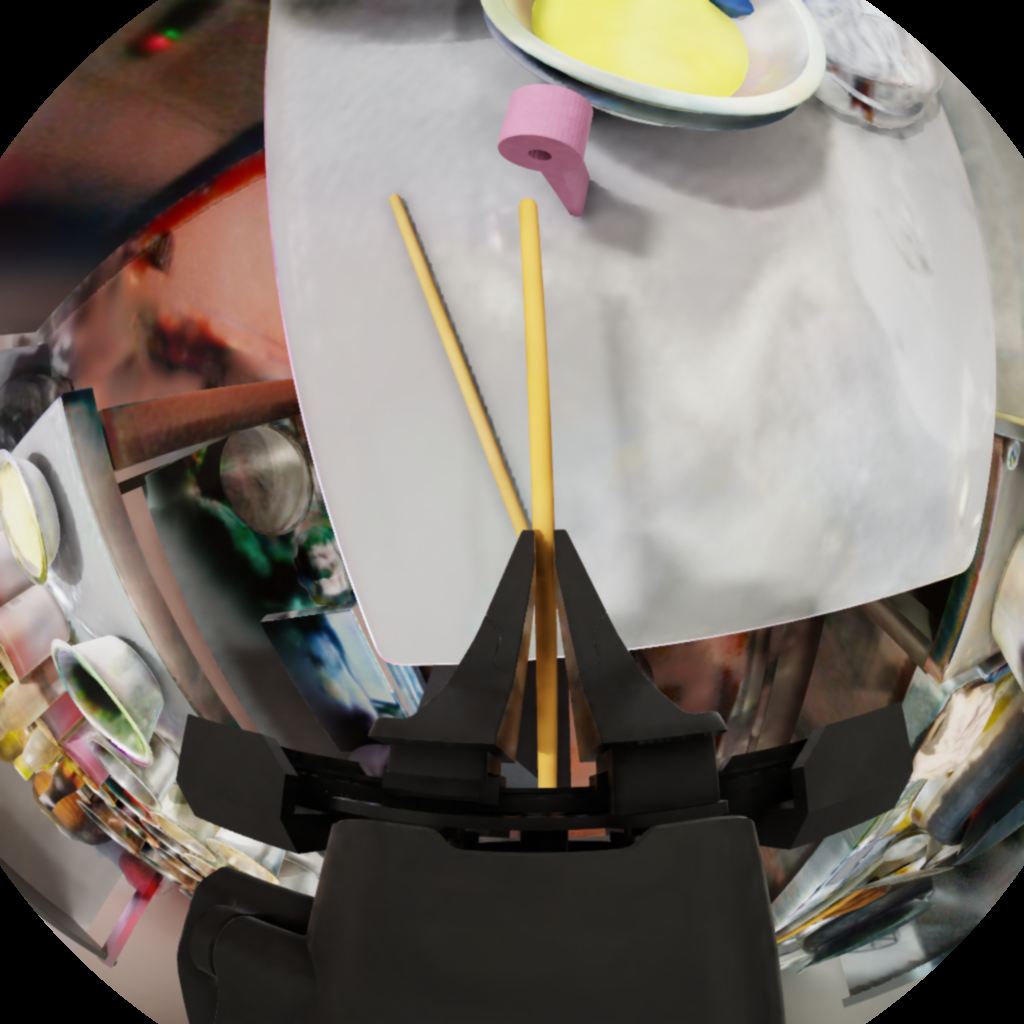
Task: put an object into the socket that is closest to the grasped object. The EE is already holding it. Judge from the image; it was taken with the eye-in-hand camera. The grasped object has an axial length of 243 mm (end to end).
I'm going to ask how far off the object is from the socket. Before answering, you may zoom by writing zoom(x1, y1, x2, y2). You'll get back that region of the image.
zoom(450, 110, 630, 290)
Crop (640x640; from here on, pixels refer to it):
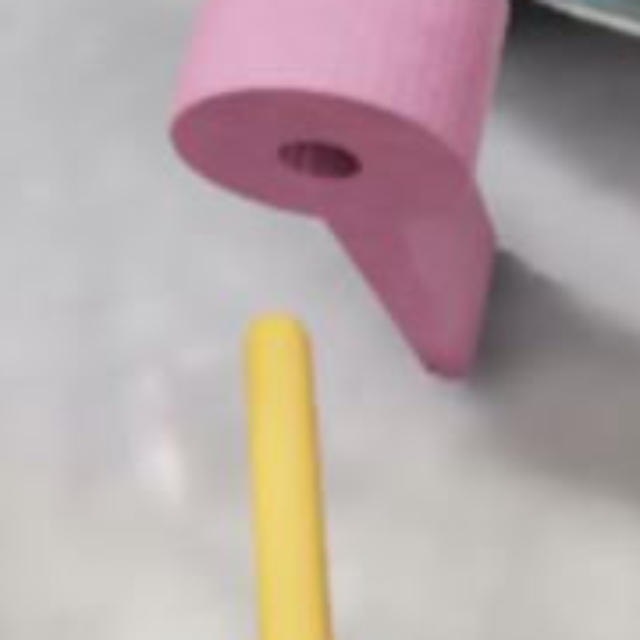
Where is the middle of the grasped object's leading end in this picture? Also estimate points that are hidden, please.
(276, 326)
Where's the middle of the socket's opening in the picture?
(319, 160)
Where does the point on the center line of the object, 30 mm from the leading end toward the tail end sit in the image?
(292, 583)
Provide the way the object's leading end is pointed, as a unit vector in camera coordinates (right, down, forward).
[-0.04, -0.99, -0.16]
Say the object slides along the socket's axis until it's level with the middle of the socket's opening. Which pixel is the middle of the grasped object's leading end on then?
(319, 136)
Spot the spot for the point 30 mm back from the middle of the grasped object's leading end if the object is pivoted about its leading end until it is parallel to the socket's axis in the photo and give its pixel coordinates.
(218, 594)
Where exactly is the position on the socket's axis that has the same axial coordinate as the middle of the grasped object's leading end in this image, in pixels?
(277, 346)
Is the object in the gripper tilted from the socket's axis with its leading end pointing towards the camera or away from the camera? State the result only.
away
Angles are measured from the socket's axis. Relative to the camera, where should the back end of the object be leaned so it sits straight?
Away from the camera
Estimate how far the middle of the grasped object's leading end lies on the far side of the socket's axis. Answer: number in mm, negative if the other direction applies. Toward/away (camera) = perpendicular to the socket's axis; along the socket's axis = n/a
-6
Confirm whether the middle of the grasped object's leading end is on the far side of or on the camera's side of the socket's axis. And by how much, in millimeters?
camera's side, 6 mm
